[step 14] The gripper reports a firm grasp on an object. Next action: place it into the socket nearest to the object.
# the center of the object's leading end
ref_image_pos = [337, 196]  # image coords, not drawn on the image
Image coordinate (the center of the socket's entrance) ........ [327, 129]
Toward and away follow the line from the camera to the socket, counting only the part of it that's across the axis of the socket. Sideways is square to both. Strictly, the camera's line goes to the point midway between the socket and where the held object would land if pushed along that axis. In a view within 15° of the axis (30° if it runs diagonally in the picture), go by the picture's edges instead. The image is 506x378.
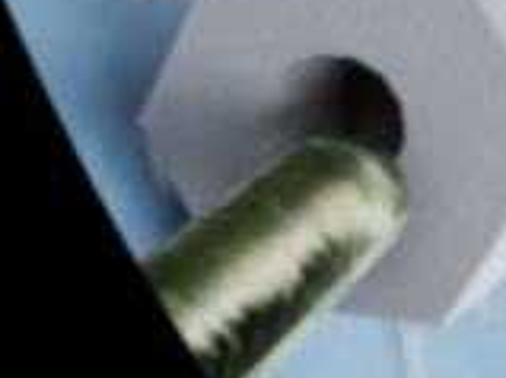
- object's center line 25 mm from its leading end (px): [283, 245]
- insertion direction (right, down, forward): [0.64, -0.24, 0.73]
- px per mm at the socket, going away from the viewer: 5.2
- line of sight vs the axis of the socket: 27°
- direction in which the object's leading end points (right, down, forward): [0.58, -0.33, 0.75]
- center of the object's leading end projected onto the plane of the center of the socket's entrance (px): [343, 193]
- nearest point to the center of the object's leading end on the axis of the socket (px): [321, 132]
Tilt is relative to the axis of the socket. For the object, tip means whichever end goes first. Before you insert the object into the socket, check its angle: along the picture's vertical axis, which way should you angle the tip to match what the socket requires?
Down
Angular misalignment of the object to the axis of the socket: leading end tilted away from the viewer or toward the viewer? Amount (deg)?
away, 1°
